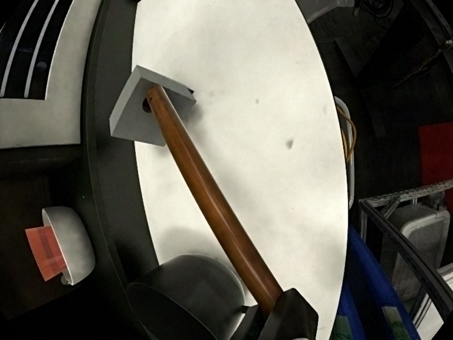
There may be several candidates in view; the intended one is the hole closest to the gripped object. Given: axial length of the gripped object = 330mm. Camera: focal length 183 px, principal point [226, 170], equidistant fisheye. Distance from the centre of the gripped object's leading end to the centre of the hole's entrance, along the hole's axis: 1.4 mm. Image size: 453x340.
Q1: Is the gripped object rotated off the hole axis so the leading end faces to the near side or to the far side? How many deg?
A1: 0°
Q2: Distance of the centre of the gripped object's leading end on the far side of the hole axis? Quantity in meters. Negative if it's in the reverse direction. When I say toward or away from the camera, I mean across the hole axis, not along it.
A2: -0.011
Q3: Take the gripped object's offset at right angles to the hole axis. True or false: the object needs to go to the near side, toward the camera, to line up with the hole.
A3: False
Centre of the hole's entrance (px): [152, 102]
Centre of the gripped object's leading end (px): [153, 91]
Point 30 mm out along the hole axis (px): [161, 123]
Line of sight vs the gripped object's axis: 31°
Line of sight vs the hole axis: 34°
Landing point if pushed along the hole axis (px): [153, 91]
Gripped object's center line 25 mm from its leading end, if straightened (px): [161, 107]
